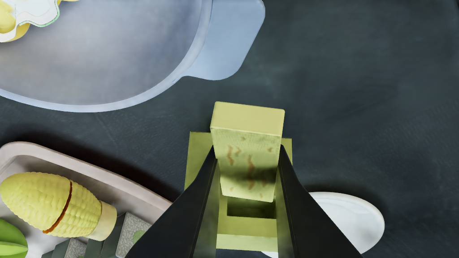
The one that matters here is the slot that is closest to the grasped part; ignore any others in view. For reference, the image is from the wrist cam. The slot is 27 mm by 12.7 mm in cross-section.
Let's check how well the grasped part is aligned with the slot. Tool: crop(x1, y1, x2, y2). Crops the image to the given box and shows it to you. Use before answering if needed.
crop(140, 70, 310, 240)
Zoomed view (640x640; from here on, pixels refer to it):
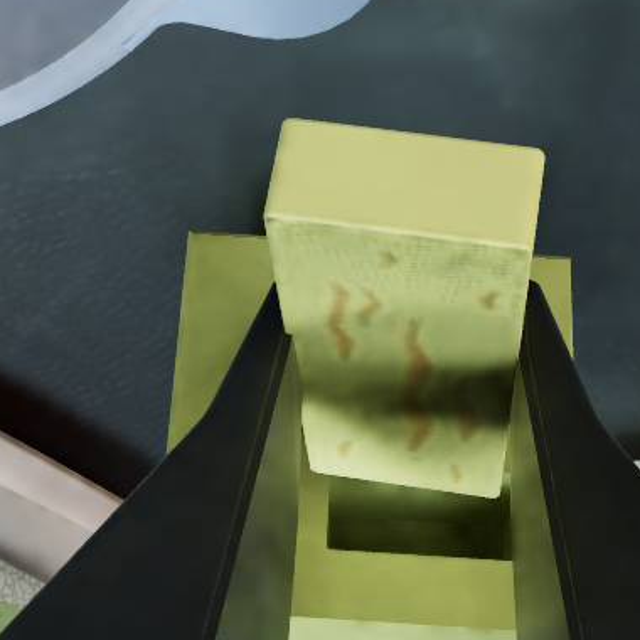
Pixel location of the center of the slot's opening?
(427, 511)
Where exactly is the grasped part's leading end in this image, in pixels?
(410, 447)
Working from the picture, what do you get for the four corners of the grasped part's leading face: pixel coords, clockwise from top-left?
(323, 396), (509, 422), (499, 500), (310, 472)
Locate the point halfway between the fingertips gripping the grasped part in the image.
(415, 322)
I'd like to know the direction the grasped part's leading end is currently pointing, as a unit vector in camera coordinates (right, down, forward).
[0.04, 0.45, 0.89]
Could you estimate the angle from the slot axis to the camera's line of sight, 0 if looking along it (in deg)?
21.9
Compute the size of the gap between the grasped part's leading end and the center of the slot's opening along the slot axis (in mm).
9.1
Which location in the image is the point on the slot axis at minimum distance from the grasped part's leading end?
(435, 485)
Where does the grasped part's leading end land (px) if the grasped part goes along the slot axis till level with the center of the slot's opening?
(403, 473)
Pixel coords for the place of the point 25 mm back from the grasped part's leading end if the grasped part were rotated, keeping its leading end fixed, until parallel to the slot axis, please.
(431, 366)
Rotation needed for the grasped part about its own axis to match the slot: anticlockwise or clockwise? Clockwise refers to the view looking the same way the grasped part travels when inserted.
Anticlockwise
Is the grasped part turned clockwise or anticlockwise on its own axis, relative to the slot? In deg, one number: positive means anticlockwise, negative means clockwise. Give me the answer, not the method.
-7.0
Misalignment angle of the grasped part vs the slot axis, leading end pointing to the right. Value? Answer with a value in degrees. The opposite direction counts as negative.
5.0
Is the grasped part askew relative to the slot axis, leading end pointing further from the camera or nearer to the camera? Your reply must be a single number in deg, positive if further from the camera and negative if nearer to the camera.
5.6
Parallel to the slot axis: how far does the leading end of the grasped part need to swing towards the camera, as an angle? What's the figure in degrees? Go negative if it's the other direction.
5.6
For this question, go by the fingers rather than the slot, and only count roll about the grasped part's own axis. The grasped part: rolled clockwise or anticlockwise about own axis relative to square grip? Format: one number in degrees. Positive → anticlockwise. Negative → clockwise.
-7.6
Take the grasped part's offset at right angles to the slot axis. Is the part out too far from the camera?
Yes
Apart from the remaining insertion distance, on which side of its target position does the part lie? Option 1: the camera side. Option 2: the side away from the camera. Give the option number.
2
